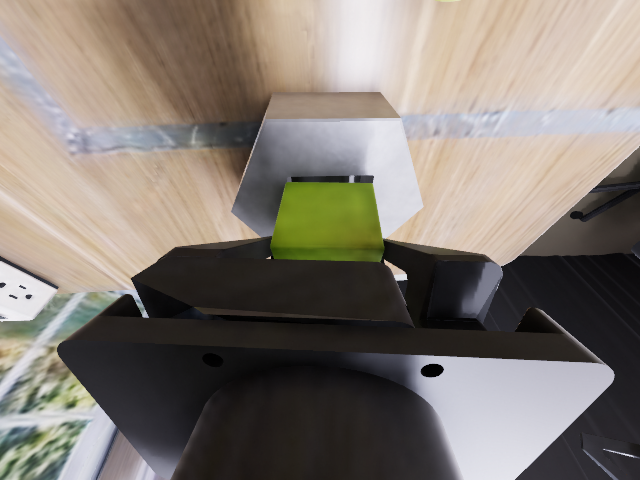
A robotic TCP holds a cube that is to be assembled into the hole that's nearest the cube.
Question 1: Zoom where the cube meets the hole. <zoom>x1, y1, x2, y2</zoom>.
<zoom>270, 130, 420, 280</zoom>
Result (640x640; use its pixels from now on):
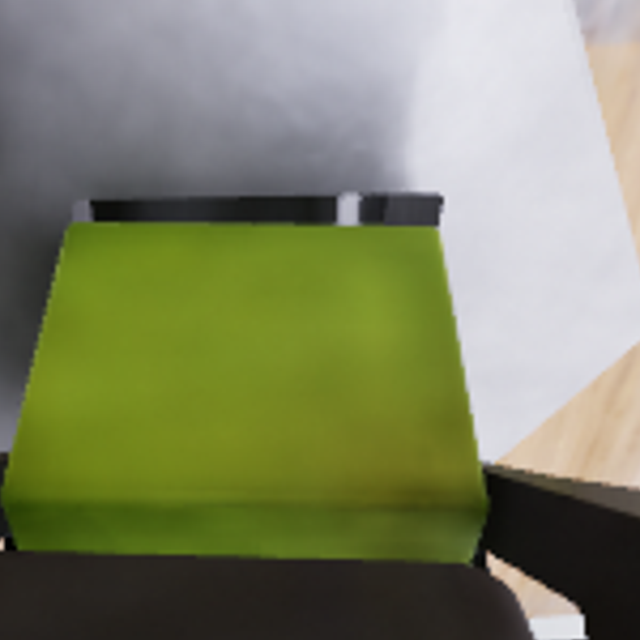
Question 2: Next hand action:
Tilt the cube's tail end 6 degrees right, pivoting on its leading end. Move the cube 0.6 mm right. Then slide it straight in.
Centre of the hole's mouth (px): (251, 340)
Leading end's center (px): (250, 356)
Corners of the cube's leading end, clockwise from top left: (66, 217), (442, 221), (392, 463), (107, 456)
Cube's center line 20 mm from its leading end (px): (247, 442)
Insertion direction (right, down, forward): [-0.05, -0.75, 0.66]
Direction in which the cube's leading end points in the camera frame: [0.05, -0.77, 0.63]
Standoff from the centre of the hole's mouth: 3.7 mm
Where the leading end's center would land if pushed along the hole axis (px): (248, 342)
